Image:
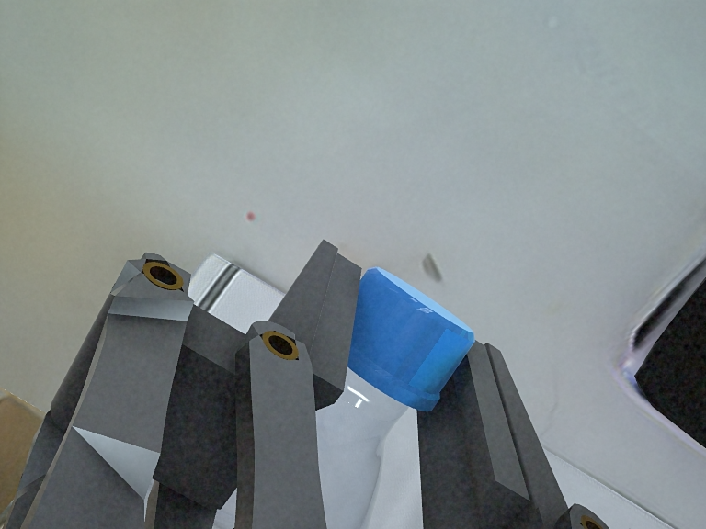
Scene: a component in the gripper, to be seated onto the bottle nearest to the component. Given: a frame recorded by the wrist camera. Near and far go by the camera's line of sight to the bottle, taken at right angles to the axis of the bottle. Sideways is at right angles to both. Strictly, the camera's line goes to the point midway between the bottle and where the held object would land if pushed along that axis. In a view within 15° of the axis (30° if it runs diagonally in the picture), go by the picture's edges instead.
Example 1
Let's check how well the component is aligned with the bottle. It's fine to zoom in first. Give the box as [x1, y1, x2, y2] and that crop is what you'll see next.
[250, 220, 510, 480]
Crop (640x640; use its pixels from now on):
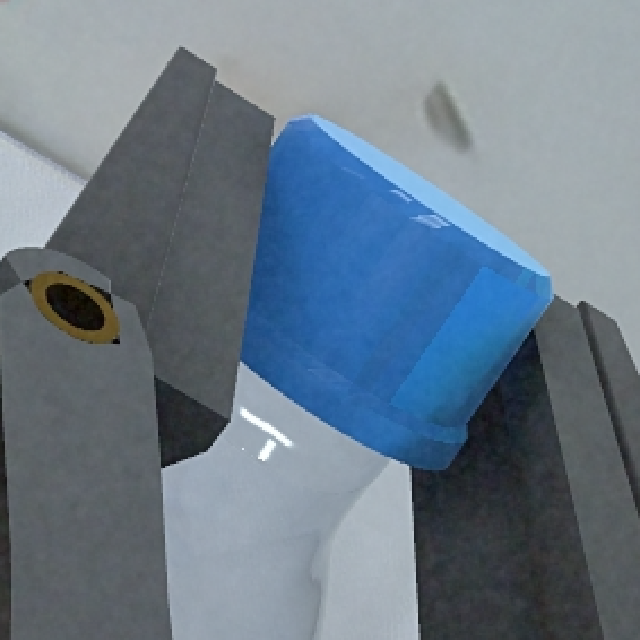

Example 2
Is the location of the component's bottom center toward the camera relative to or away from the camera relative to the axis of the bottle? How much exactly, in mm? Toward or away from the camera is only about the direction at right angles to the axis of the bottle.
toward, 5 mm

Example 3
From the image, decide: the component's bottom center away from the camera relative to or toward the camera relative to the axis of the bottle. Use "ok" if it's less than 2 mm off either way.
toward

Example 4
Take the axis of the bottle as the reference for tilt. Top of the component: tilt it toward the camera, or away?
Toward

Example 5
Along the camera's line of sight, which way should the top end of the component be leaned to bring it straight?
Toward the camera

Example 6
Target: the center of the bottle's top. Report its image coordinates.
(291, 383)

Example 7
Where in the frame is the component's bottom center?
(311, 366)

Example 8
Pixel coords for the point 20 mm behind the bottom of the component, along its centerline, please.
(423, 200)

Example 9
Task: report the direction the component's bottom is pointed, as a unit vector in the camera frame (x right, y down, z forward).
[-0.55, 0.83, 0.10]

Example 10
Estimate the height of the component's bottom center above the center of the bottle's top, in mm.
7 mm

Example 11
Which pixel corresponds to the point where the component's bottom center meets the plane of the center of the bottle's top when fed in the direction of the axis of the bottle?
(277, 408)

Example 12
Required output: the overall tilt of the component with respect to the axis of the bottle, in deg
22 deg
